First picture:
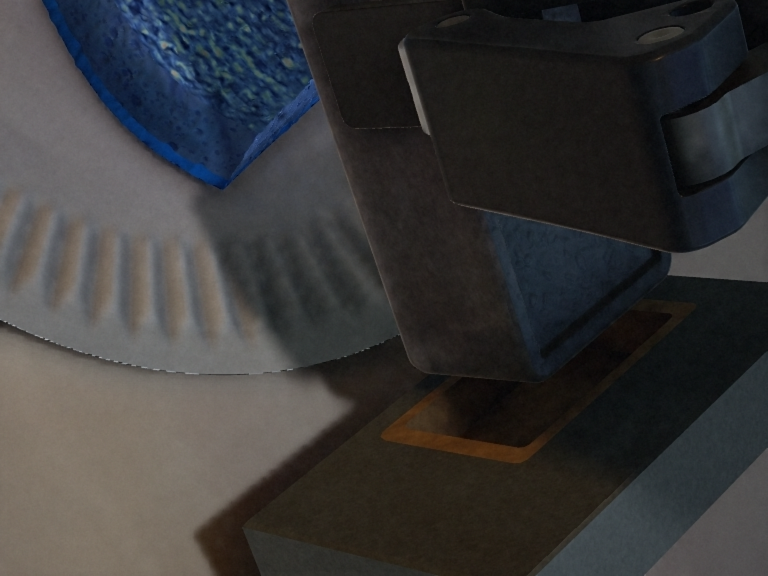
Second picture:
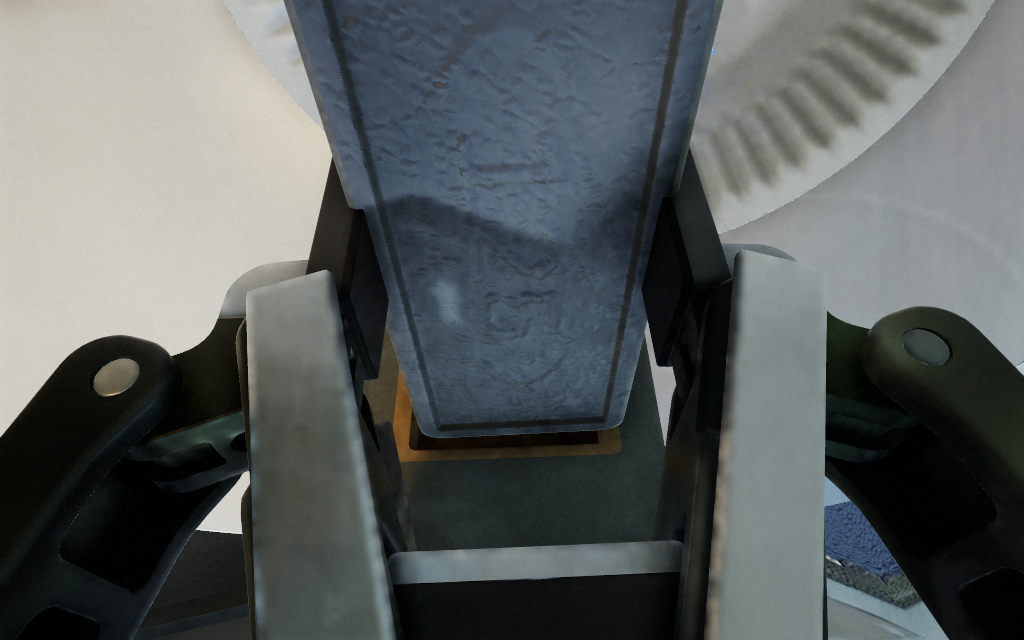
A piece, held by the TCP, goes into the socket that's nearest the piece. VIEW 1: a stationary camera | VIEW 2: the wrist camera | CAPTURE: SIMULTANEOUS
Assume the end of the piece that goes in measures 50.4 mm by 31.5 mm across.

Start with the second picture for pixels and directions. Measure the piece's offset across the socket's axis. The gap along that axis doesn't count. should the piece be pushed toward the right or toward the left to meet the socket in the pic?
toward the left
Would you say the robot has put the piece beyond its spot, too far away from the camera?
No
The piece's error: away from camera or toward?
Toward the camera.
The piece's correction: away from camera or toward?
Away from the camera.
